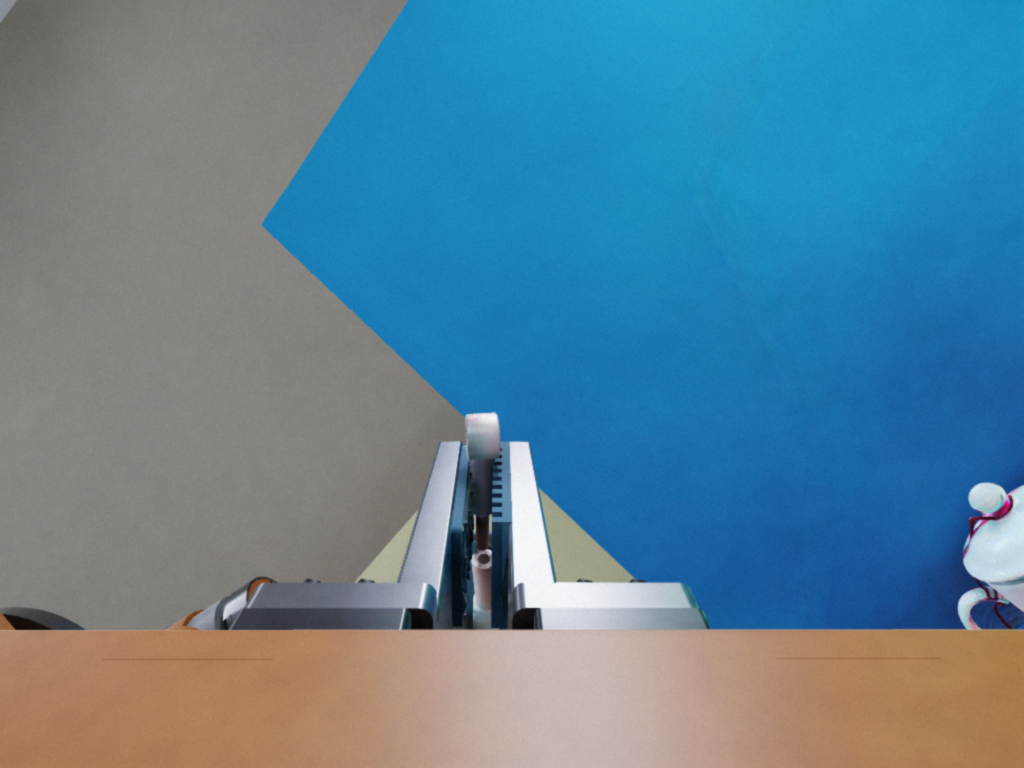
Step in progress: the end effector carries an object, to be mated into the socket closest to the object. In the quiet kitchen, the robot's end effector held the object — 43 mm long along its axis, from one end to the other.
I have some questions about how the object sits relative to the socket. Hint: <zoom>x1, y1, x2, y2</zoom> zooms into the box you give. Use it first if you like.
<zoom>420, 470, 570, 620</zoom>
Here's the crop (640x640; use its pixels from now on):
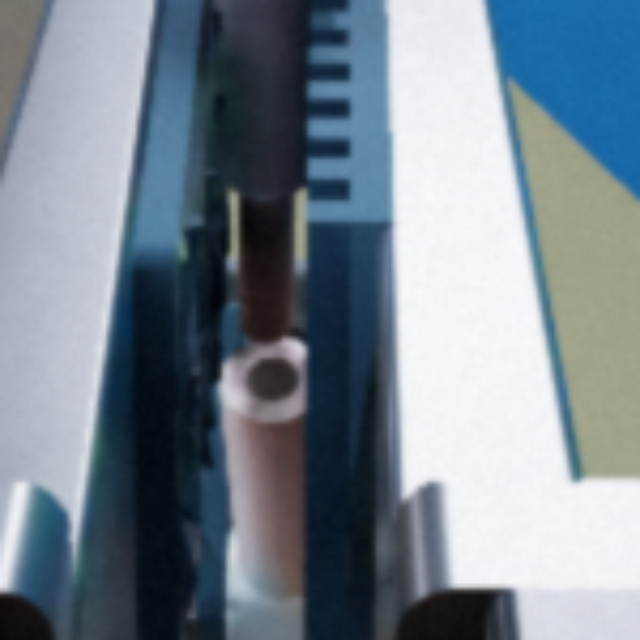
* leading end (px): (266, 326)
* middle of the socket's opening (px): (272, 380)
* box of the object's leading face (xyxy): [239, 305, 293, 347]
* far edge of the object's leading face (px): (266, 305)
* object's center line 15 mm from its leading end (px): (266, 155)
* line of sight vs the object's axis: 40 degrees
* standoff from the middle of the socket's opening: 2.9 mm
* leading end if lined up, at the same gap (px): (272, 350)
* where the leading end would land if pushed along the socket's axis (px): (266, 356)
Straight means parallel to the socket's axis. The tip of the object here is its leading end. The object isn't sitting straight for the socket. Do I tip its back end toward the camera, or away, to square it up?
Toward
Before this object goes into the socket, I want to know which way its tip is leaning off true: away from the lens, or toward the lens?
Toward the lens
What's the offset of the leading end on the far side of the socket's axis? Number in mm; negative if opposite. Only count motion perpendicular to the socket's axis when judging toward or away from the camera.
+1.8
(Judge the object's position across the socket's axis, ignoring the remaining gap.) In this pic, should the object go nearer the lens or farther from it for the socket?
Nearer
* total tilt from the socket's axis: 2 degrees
